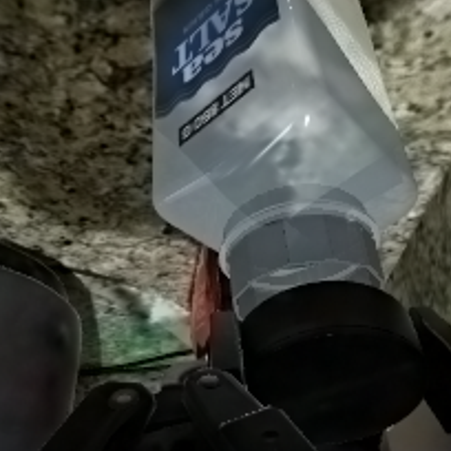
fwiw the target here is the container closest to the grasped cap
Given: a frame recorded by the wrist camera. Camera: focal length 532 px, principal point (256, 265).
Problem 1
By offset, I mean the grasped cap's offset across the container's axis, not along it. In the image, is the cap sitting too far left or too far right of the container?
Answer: Right
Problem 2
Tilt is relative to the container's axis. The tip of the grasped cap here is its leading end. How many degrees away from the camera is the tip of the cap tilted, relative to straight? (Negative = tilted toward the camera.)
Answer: 15.8°
